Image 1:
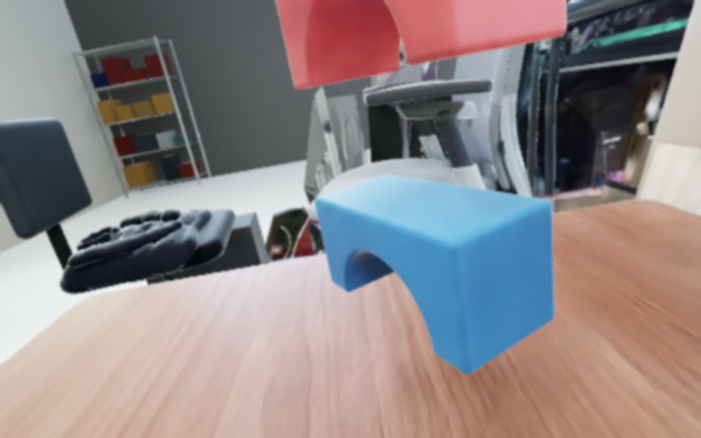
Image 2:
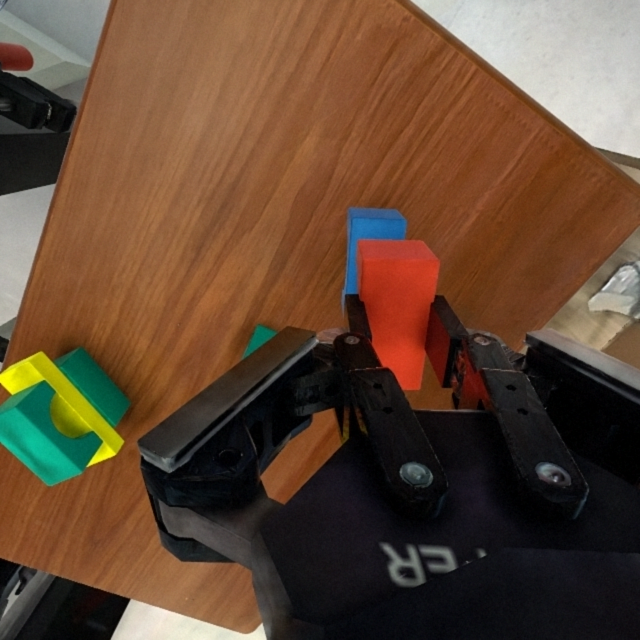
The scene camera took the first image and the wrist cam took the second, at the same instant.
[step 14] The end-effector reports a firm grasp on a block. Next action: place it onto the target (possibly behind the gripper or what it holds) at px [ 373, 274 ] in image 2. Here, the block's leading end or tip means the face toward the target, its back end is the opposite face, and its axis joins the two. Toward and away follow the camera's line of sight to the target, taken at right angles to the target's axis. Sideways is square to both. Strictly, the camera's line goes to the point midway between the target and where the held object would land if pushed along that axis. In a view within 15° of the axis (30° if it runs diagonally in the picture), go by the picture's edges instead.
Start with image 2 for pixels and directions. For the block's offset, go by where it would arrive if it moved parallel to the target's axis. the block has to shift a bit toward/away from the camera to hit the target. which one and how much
toward, 2.6 mm
